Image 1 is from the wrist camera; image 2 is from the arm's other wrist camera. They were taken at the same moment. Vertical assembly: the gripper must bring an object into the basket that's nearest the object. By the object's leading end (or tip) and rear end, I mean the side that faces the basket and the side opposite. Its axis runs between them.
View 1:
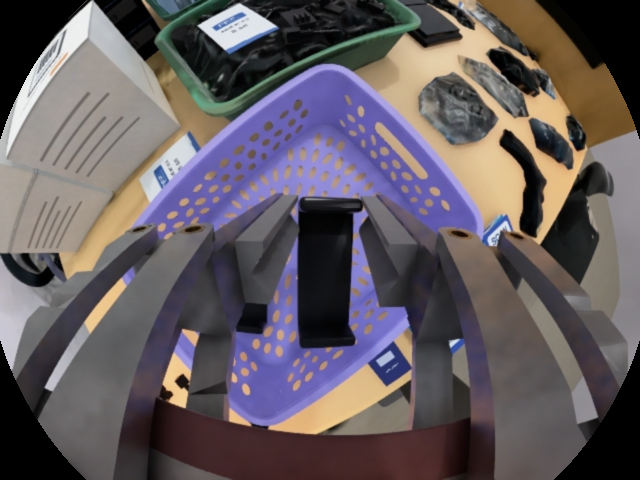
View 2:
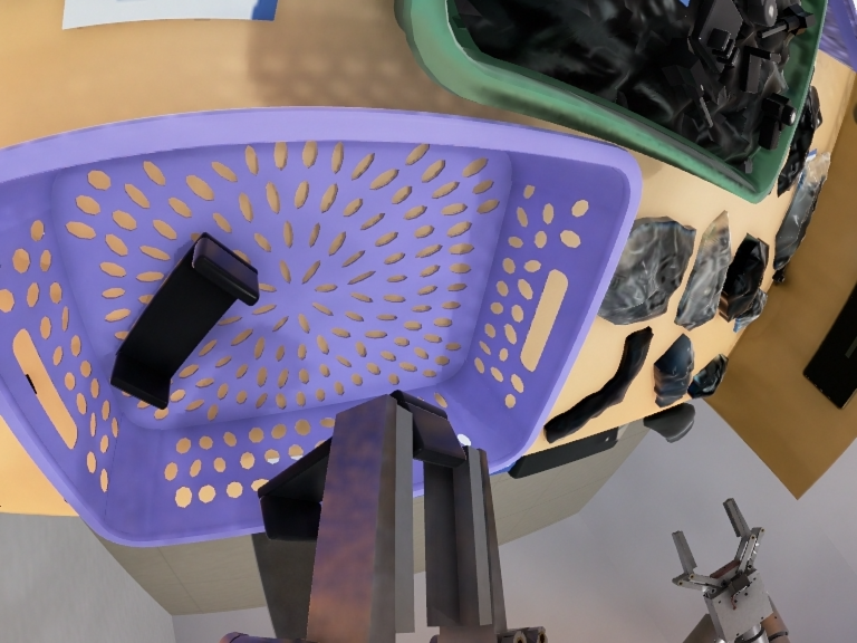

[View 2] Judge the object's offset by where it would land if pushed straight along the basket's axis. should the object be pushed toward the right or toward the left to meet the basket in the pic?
toward the left

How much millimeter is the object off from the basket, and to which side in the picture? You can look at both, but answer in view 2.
1.3 mm to the right

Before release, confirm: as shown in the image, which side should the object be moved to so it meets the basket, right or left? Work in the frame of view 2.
Left

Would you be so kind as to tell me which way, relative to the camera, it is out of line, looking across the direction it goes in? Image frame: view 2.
Away from the camera

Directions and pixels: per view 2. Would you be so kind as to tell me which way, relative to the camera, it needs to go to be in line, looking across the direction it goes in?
Toward the camera

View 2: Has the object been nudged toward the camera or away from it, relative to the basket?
Away from it

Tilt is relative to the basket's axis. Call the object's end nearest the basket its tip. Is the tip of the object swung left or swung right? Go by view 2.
It's swung right.

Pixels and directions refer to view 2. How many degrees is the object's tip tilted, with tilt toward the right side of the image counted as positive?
2°

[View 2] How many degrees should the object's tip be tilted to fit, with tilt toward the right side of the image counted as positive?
-2°

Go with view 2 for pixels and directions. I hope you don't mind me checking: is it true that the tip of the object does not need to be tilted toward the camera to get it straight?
Yes
